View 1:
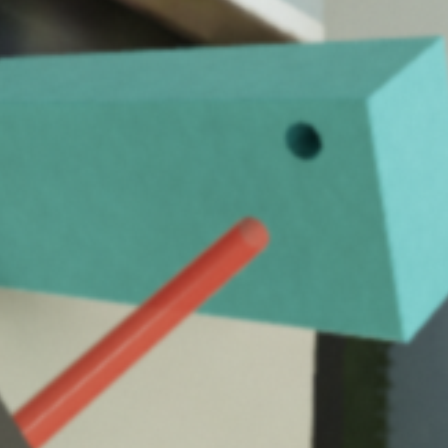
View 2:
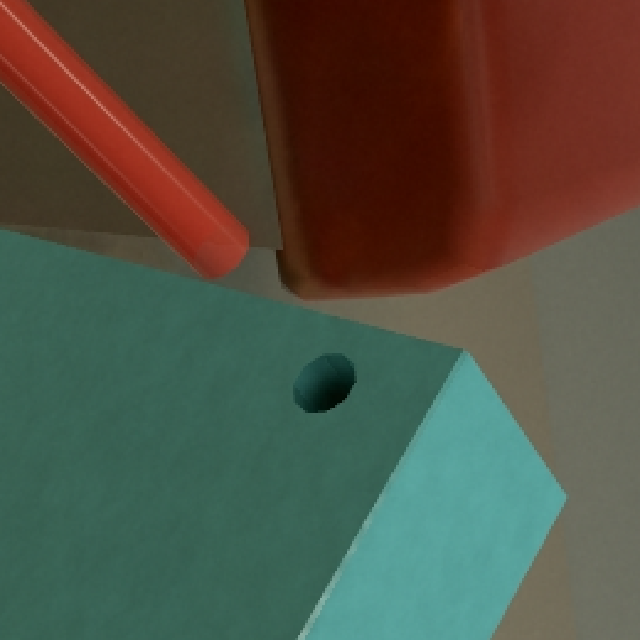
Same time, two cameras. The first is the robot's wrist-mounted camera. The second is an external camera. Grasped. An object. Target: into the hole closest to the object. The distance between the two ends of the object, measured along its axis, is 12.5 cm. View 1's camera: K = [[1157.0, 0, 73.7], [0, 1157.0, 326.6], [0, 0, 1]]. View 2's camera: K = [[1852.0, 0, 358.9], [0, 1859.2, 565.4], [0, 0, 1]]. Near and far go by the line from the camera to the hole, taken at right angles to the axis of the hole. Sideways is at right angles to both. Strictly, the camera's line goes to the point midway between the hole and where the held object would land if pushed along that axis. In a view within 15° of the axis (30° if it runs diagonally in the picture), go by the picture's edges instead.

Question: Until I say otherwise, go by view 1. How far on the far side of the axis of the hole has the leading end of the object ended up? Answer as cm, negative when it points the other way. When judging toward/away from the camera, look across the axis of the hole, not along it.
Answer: -0.34
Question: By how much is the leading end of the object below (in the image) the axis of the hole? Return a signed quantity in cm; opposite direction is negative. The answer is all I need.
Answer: +0.59
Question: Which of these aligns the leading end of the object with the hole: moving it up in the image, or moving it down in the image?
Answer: Up
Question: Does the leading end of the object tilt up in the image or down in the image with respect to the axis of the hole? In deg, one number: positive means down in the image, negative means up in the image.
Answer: 0
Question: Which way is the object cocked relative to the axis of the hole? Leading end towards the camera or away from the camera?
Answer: Towards
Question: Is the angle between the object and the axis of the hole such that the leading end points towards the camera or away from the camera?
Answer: Towards
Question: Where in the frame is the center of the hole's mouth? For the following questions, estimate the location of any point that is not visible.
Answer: [303, 141]
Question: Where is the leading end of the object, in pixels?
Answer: [253, 232]
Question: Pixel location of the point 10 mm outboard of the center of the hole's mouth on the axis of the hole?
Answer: [272, 166]
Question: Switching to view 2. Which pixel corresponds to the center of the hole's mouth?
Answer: [324, 383]
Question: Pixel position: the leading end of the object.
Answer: [221, 251]
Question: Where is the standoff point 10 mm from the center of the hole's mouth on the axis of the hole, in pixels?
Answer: [276, 324]
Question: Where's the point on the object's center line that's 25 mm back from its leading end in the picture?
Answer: [29, 58]
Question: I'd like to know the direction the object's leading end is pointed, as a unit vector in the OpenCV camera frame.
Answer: [0.51, 0.43, 0.74]
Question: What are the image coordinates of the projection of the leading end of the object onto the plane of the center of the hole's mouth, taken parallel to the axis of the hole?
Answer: [359, 421]
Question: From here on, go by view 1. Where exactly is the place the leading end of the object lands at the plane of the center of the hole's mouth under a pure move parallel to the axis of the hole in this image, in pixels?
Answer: [339, 157]
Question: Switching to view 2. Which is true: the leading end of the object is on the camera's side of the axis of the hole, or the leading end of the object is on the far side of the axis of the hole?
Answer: Camera's side
